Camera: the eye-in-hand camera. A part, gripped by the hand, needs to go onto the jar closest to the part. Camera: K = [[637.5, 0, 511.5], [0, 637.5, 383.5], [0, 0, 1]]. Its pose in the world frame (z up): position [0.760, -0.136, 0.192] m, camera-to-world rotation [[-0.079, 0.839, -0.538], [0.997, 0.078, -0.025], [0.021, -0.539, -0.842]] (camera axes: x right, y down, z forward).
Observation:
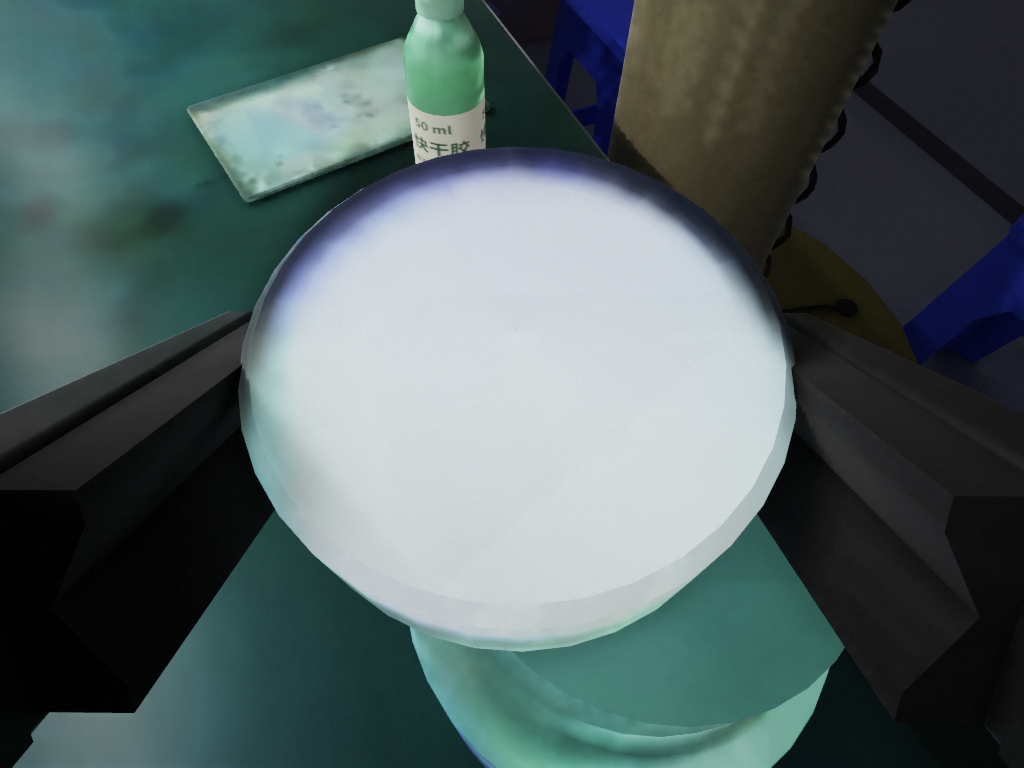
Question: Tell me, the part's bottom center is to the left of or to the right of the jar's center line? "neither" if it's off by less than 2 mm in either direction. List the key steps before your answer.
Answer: Bottom at (516, 405), jar at (655, 488)
Gap along the axis ≈ 5.0 mm
Pushed straight on, it lands at (515, 422)
Its miss has a component of 152.0 px left
Scale that way ≈ 6.79 px/mm
Offset = 152.0 / 6.79 = 22.4 mm
So: left
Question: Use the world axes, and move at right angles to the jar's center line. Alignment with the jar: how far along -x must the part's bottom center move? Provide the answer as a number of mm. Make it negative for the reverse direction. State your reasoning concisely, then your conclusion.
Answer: Move right ≈ 22.4 mm, along [0.21, 0.98, 0.00]
Move to the far side ≈ -4.6 mm, along [-0.98, 0.21, 0.00]
x: 22.4 × 0.21 + -4.6 × -0.98 = 9.2 mm
So: -9.2
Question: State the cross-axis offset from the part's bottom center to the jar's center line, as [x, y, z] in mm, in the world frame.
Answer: [9.1, 20.9, 0.0]
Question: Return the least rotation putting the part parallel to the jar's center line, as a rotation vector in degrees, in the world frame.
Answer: [-1, -4, 0]
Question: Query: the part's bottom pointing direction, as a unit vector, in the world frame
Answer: [-0.07, 0.02, -1.00]
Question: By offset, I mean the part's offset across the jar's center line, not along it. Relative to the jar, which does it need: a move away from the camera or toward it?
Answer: toward
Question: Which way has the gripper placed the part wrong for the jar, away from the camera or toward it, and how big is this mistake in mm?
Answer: Away from the camera, 4.6 mm.
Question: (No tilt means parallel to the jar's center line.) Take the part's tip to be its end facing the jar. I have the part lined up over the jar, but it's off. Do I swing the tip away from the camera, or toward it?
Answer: Toward the camera.
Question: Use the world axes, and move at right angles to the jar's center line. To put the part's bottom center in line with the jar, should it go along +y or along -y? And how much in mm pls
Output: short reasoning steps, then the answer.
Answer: Move right ≈ 22.4 mm, along [0.21, 0.98, 0.00]
Move to the far side ≈ -4.6 mm, along [-0.98, 0.21, 0.00]
y: 22.4 × 0.98 + -4.6 × 0.21 = 21.0 mm
So: +y, 21.0 mm
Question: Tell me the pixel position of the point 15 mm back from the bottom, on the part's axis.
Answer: (516, 351)
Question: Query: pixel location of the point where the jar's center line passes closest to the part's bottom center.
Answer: (663, 474)
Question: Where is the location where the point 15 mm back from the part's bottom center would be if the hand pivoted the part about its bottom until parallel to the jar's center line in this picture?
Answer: (520, 345)
